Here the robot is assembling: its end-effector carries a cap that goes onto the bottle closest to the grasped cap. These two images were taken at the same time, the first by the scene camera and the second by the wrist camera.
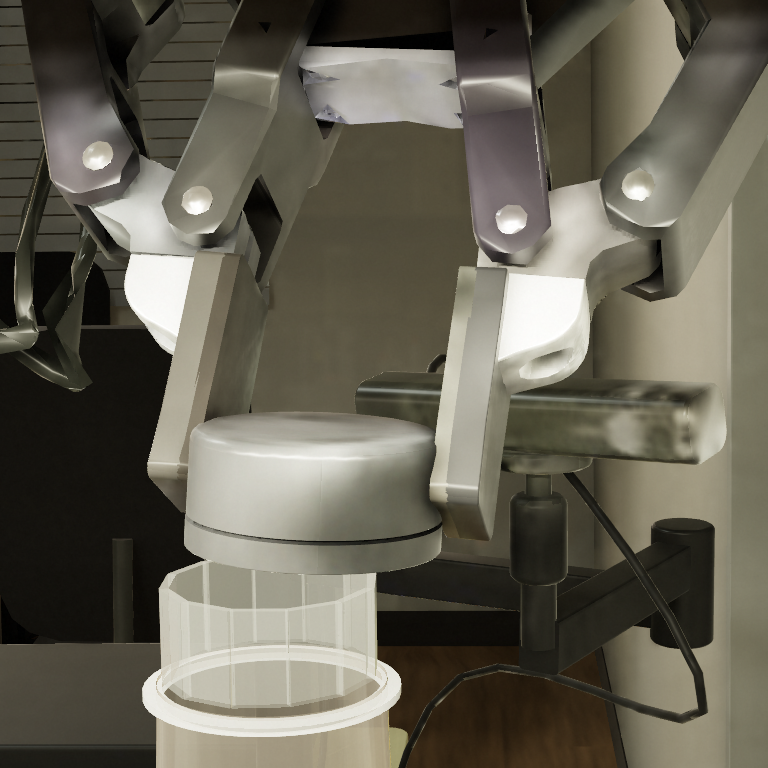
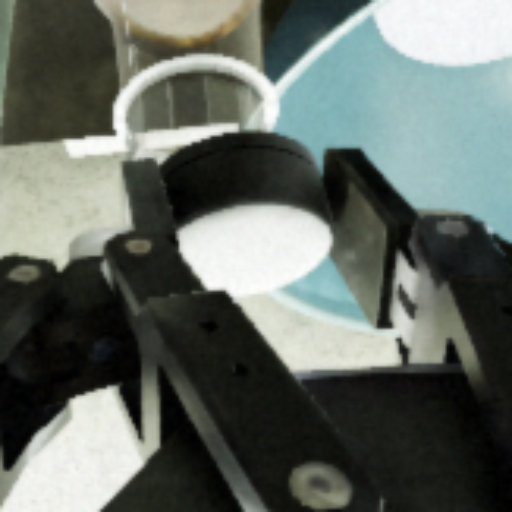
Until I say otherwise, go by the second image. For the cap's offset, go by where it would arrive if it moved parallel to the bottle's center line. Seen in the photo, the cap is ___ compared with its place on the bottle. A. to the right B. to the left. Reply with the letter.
A
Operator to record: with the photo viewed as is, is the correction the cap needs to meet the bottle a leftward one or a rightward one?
Leftward
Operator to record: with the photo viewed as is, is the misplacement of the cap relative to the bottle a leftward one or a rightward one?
Rightward
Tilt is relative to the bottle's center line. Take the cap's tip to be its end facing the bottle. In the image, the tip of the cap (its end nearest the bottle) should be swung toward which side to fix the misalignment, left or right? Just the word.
right
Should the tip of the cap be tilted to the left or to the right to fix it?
The tip should be tilted to the right.
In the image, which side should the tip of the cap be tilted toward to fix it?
Right
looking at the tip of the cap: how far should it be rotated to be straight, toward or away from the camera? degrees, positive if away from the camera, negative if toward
-2°
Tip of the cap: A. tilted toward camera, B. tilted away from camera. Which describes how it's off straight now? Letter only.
B
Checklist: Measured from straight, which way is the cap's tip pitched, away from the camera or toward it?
The tip is pitched 2° away from the camera.
